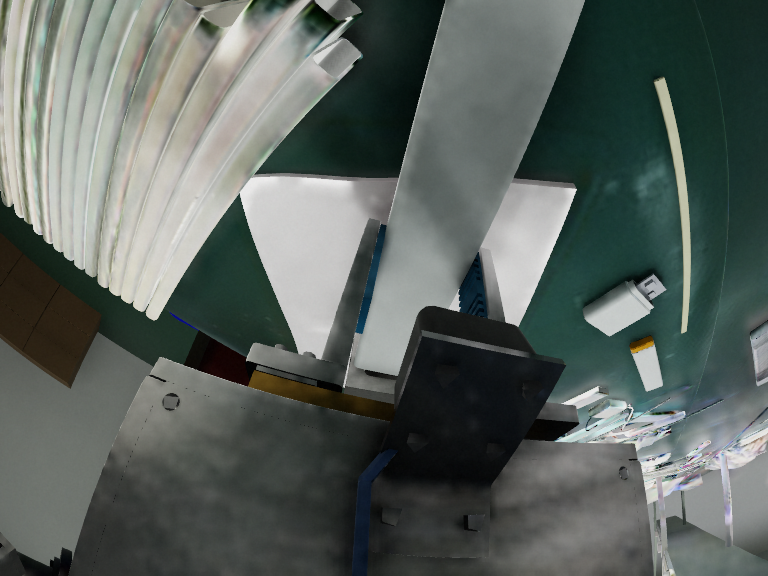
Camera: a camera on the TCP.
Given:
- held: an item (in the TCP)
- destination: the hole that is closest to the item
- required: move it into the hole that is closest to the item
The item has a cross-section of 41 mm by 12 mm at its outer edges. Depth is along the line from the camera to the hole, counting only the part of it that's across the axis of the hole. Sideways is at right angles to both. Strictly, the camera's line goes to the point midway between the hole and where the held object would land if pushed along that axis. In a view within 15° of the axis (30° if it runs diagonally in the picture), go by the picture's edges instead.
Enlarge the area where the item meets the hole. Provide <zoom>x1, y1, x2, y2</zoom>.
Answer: <zoom>280, 230, 510, 460</zoom>
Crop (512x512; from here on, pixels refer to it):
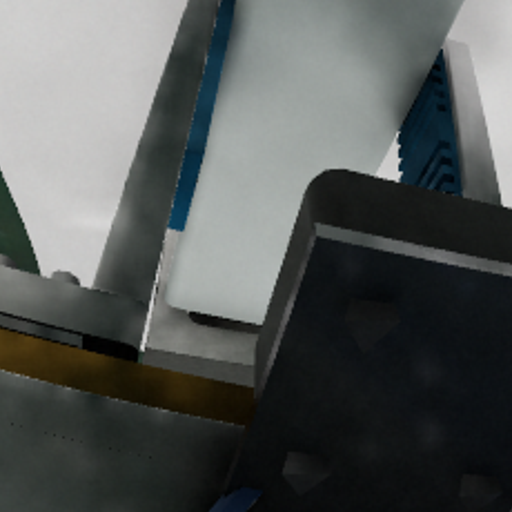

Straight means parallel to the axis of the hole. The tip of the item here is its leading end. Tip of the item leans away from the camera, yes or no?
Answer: No

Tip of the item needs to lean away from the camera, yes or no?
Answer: Yes

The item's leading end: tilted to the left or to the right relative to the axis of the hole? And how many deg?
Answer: 0°

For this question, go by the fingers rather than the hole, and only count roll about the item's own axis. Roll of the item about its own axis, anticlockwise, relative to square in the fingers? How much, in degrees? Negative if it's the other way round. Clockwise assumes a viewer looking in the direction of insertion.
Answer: 0

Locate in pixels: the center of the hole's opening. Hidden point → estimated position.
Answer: [255, 314]

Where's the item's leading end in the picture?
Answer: [230, 301]

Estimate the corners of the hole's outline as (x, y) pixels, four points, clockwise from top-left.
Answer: [191, 284], [322, 306], [320, 344], [185, 322]

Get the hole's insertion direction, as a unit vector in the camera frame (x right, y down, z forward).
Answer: [-0.16, 0.61, 0.78]

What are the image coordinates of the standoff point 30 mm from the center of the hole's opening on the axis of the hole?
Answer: [276, 271]

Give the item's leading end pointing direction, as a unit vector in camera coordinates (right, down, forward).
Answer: [-0.19, 0.66, 0.72]

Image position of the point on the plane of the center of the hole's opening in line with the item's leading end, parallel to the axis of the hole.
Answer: [229, 306]

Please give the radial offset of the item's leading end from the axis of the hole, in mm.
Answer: 8.7
